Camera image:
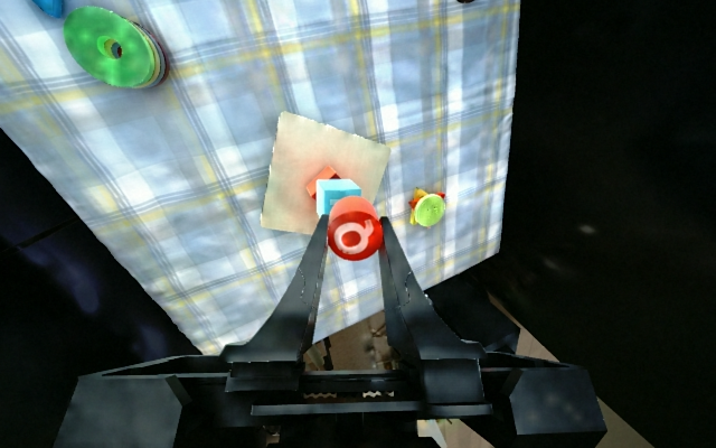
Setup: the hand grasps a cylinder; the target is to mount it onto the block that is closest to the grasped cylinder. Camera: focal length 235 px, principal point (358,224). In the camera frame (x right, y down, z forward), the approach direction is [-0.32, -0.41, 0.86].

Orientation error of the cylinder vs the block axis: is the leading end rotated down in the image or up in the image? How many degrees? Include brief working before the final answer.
Leading end at (353,218)
20 mm back along its center line: (354,231)
If it were straight, that would be at (363,231)
The difference has a component of 1.3 px up in the image
At about 1.55 px/mm, that's 1.3 / 1.55 = 0.8 mm
Its tail end leans asin(0.8 / 20) = 2° that way, so its leading end points down in the image
Answer: Down, 2 degrees

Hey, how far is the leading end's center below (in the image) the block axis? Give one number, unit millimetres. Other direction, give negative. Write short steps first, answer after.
Leading end at (353,218), block at (342,208)
Gap along the axis ≈ 26.9 mm
Pushed straight on, it lands at (342,204)
Its miss has a component of 3.8 px up in the image
Scale that way ≈ 1.24 px/mm
Offset = 3.8 / 1.24 = 3.1 mm
Answer: -3.1

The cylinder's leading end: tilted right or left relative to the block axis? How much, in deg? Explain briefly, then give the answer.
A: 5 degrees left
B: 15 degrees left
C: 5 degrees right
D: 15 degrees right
Leading end at (353,218)
20 mm back along its center line: (354,231)
If it were straight, that would be at (363,231)
The difference has a component of 8.7 px left
At about 1.66 px/mm, that's 8.7 / 1.66 = 5.2 mm
Its tail end leans asin(5.2 / 20) = 15° that way, so its leading end points right
Answer: D
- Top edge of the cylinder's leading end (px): (352,195)
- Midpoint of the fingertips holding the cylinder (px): (351,218)
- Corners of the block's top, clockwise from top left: (323,189), (362,188), (359,224), (323,227)
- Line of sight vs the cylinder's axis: 22 degrees
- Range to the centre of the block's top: 17.8 cm
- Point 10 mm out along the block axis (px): (346,213)
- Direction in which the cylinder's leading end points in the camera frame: [-0.06, -0.39, 0.92]
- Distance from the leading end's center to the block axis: 3.1 mm
